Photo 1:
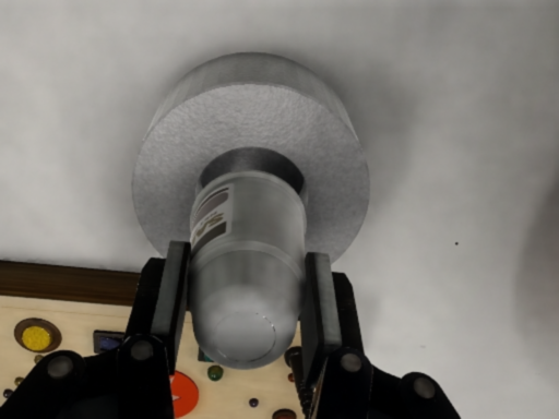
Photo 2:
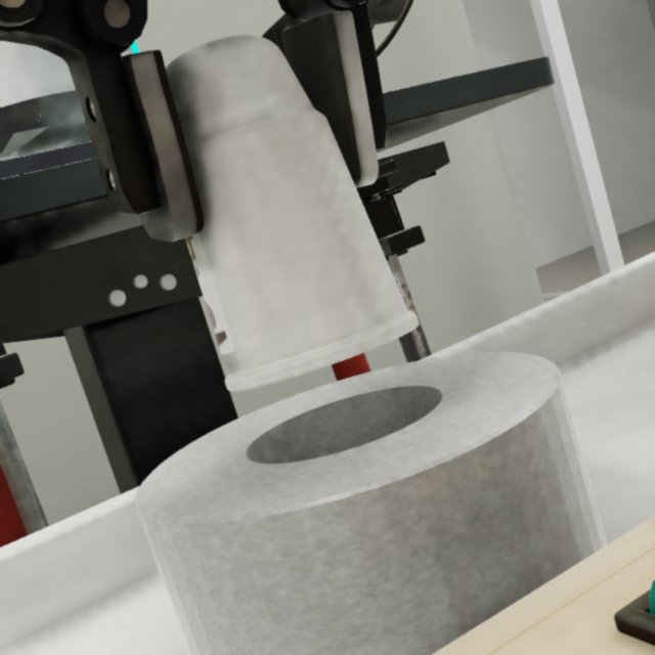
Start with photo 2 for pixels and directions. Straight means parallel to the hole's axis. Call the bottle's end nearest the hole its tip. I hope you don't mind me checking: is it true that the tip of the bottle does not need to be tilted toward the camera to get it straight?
Yes
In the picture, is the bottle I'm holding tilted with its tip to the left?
No
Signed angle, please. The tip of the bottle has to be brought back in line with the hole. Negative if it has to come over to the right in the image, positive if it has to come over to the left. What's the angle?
2°
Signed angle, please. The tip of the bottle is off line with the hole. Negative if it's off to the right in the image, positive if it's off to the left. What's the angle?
-2°
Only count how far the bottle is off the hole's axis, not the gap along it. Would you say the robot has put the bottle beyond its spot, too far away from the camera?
No
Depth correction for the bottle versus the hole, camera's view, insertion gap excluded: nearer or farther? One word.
farther
